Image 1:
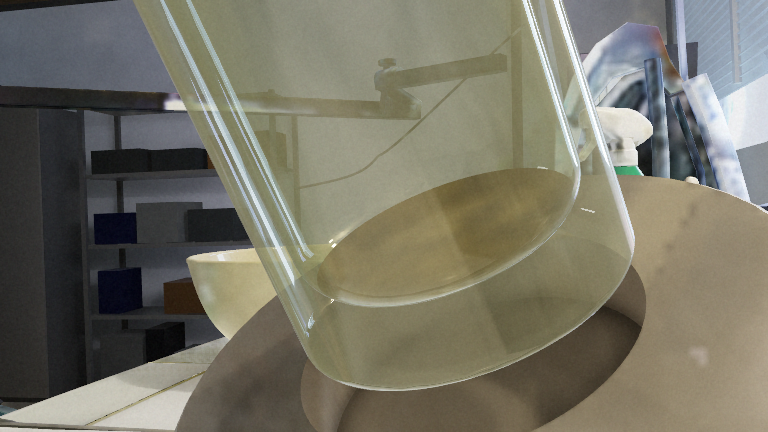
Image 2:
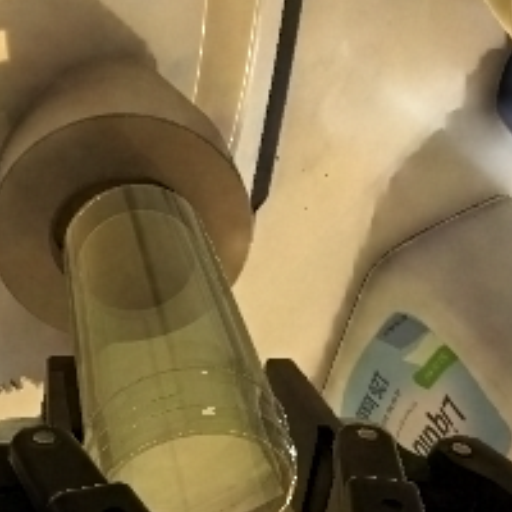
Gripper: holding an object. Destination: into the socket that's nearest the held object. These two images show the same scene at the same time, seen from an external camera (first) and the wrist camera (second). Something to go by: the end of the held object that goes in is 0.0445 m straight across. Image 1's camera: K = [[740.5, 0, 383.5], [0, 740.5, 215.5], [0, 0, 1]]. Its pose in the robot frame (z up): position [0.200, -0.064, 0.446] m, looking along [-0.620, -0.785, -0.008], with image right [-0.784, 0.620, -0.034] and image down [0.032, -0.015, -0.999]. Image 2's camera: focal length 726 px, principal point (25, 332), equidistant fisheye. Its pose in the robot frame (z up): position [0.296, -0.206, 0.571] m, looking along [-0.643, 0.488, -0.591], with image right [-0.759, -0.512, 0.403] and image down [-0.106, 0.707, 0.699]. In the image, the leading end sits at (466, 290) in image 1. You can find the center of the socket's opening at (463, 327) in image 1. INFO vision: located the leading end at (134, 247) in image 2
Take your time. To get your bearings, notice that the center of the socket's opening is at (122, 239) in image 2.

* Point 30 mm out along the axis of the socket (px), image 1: (380, 116)
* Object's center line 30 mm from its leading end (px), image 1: (382, 77)
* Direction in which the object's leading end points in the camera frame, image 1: [0.37, 0.88, 0.31]
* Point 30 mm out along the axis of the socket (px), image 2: (127, 294)
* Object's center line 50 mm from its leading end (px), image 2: (159, 345)
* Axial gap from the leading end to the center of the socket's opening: 3.0 mm
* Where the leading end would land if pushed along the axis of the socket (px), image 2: (133, 241)
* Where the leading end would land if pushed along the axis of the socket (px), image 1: (473, 309)

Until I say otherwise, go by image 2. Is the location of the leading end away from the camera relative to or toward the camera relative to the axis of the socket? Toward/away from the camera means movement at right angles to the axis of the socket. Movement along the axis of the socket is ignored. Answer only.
Away

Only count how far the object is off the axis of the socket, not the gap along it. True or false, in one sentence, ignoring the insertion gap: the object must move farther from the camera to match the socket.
False, it must not move farther from the camera.

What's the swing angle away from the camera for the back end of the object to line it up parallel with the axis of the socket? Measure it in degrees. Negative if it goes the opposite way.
1

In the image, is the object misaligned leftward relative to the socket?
No

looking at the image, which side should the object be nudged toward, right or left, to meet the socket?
left

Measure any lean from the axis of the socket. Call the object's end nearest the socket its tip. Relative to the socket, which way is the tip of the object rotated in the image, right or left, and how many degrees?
Left, 4 degrees

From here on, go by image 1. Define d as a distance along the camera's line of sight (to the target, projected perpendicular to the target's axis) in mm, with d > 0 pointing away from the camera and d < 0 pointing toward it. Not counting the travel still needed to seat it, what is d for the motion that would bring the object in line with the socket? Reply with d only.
-3.3
